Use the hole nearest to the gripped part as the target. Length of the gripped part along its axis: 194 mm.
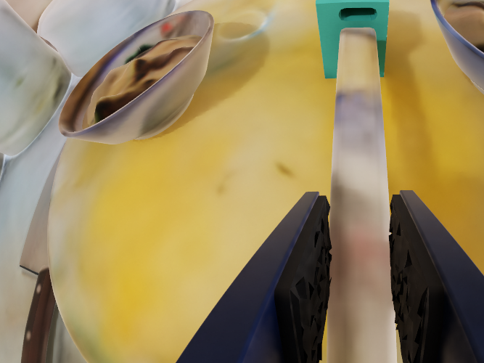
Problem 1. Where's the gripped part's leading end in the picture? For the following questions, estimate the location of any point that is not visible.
[357, 33]

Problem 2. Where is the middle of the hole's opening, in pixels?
[357, 14]

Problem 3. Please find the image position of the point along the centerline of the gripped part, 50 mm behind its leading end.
[358, 88]

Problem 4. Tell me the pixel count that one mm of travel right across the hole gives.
1.9

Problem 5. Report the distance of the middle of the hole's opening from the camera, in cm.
19.4 cm

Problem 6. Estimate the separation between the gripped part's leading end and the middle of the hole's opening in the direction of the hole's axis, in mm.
14.6 mm

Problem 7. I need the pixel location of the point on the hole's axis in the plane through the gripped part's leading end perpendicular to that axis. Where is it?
[358, 28]

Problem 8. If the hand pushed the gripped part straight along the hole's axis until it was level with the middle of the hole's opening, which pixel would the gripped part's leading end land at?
[357, 18]

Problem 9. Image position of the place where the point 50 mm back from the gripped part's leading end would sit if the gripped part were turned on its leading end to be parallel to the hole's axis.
[359, 100]

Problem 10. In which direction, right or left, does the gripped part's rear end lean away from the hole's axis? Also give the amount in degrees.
Left, 0.5°

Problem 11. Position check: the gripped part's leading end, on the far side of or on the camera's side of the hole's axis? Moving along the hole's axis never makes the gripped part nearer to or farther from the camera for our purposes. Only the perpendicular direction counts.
Far side

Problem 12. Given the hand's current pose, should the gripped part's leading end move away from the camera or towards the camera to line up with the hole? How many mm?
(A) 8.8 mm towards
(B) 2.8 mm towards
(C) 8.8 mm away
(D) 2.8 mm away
B

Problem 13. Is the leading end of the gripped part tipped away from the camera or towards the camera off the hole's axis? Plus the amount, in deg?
Away, 8.3°

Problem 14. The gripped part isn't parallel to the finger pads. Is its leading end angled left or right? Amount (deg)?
Left, 0.1°
